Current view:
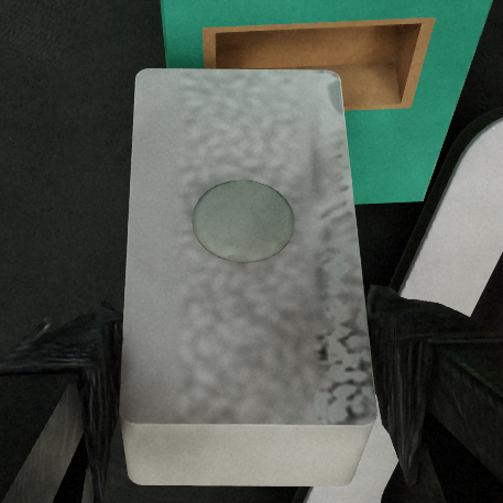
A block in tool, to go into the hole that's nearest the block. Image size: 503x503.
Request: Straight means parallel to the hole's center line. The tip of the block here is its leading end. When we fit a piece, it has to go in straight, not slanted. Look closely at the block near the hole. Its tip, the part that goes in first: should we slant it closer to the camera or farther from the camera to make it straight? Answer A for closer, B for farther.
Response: A
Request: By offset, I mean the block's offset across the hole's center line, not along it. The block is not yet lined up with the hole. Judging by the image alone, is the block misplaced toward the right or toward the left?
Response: Toward the left
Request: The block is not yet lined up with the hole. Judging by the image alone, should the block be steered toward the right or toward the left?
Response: Toward the right
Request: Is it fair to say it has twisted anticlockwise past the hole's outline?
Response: No
